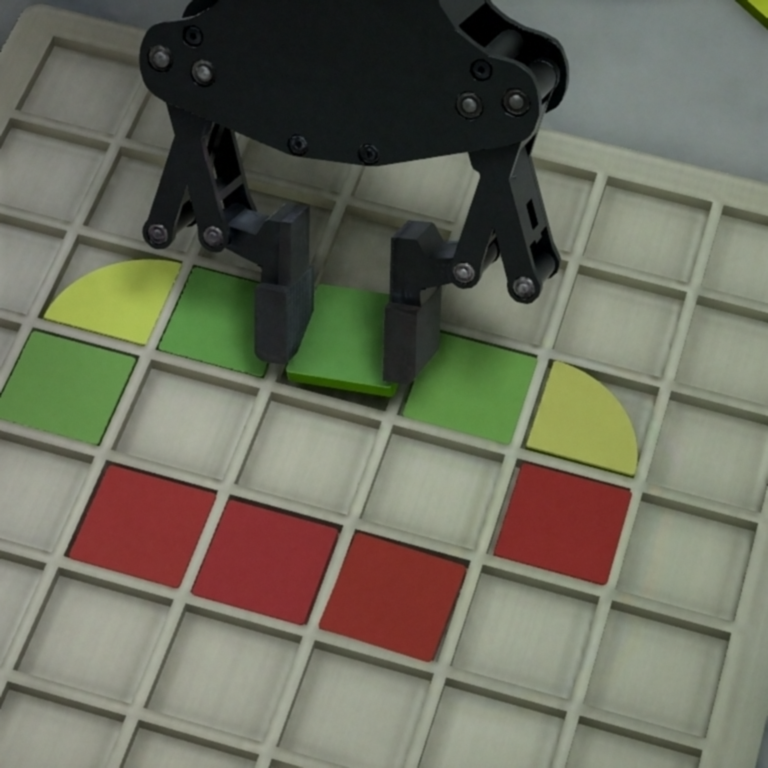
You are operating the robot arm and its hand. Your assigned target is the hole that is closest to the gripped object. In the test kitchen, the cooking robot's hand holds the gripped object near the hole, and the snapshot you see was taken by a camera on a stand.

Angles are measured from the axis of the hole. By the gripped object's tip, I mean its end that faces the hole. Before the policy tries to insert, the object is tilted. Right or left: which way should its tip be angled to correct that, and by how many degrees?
Left, 11 degrees
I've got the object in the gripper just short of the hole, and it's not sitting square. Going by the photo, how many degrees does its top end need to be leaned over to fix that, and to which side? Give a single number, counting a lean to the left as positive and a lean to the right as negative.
-11°
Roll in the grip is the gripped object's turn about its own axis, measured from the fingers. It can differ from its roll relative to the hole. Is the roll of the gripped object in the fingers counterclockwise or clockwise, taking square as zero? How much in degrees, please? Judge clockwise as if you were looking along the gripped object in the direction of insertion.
0 degrees
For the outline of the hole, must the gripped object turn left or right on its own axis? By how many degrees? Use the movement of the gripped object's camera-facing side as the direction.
0 degrees
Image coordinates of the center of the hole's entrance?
(347, 352)
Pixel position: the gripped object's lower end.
(356, 344)
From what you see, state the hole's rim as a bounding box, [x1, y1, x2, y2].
[274, 294, 418, 412]
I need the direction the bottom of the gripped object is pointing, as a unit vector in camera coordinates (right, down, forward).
[0.15, 0.58, 0.80]
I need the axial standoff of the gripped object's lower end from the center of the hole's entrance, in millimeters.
4.3
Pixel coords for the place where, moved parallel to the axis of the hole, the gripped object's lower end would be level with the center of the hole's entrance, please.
(356, 355)
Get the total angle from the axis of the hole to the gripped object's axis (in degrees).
11
